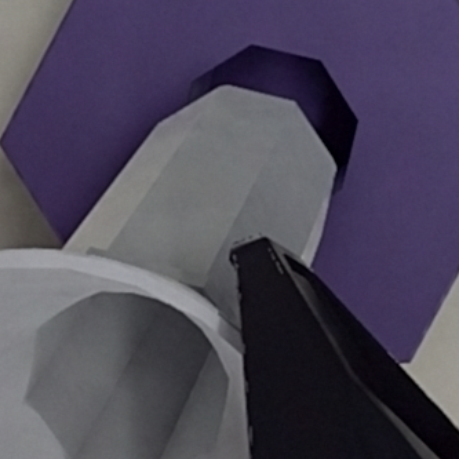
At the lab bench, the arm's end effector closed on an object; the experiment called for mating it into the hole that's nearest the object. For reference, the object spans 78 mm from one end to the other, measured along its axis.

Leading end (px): [246, 169]
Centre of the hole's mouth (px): [266, 135]
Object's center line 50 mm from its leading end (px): [147, 350]
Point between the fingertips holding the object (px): [29, 426]
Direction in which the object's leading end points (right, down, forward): [0.11, -0.24, 0.96]
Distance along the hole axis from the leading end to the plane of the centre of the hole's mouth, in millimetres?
Unclear when looking along the axis: probably 0 to 21 mm. A look from the side would help.
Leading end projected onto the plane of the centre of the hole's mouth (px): [259, 149]
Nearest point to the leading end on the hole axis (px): [254, 153]
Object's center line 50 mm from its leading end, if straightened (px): [191, 248]
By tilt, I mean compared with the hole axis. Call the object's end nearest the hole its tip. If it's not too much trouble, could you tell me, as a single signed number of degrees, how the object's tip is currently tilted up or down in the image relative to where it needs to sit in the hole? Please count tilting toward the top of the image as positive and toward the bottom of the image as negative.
+11°
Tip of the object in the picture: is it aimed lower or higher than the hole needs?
higher
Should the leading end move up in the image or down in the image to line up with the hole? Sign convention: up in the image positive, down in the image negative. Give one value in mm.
+2.0
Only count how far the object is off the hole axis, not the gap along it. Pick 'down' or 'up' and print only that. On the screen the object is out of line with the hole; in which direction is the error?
down
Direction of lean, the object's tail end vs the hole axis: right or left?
Left
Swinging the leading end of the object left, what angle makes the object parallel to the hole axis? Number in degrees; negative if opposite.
+5
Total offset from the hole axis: 2.2 mm
